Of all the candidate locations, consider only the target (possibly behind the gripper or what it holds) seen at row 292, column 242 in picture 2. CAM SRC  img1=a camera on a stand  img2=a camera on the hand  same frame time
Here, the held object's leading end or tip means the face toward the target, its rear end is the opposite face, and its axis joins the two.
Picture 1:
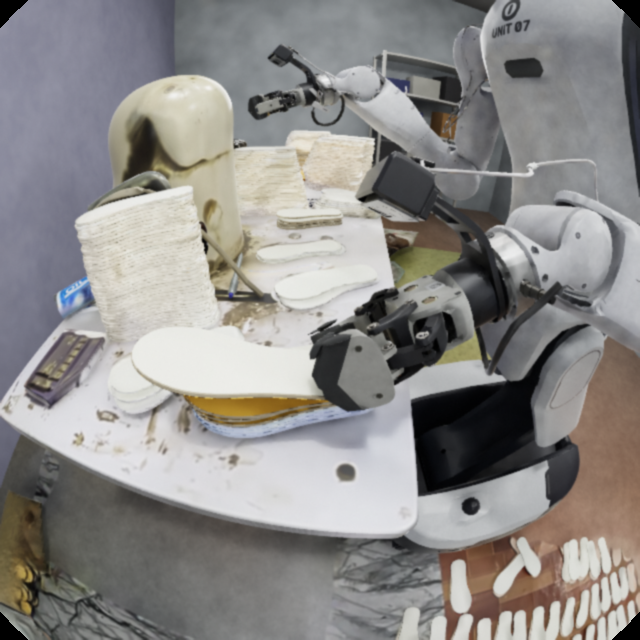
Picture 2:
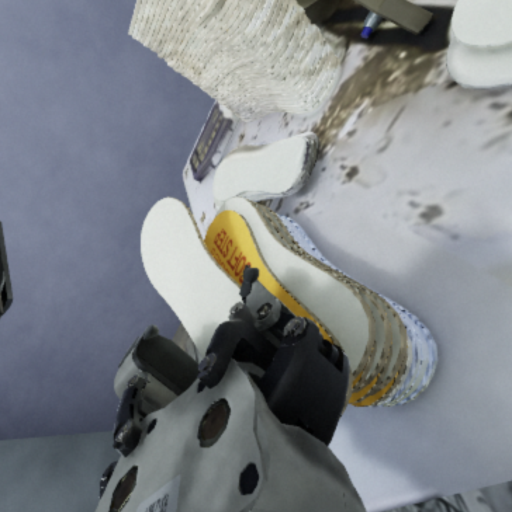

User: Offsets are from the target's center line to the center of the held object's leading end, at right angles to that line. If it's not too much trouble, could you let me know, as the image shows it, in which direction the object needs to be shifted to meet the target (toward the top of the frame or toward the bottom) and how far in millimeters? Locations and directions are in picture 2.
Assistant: Toward the bottom of the frame, 4.1 mm

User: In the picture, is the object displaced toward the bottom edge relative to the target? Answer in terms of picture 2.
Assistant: No

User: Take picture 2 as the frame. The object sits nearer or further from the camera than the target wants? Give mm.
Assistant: Further, 30.5 mm.

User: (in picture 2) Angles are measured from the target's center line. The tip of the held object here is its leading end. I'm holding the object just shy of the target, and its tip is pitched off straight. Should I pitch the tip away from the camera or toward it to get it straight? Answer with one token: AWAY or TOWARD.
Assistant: TOWARD
